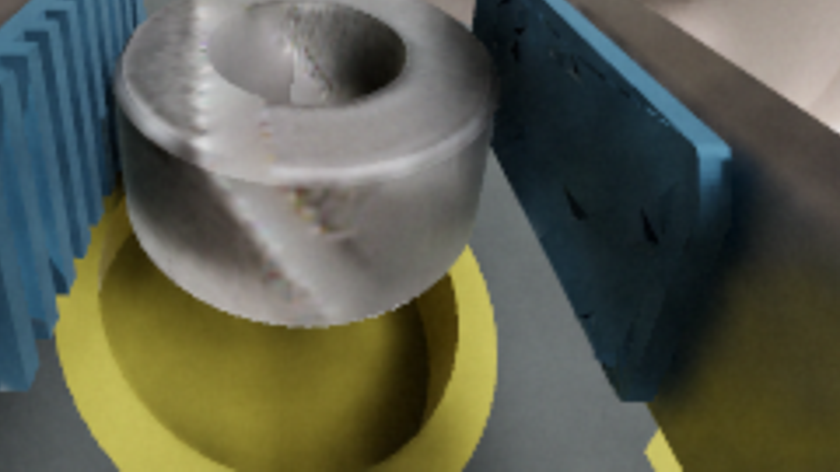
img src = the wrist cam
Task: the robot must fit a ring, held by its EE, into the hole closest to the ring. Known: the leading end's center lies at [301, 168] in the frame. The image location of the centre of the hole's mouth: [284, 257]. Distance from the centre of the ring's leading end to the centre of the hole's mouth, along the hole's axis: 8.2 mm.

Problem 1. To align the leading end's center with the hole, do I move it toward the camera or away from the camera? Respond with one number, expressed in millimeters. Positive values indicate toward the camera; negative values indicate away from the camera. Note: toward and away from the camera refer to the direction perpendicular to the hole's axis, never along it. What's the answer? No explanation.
6.7
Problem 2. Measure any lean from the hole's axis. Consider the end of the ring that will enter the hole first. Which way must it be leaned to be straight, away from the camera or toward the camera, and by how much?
Away from the camera, 2°
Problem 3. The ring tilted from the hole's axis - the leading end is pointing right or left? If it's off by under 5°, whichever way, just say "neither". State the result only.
right
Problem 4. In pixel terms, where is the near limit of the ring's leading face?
[248, 324]
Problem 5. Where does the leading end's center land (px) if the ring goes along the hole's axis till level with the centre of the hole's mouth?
[287, 212]
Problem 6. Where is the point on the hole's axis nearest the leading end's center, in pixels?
[299, 212]
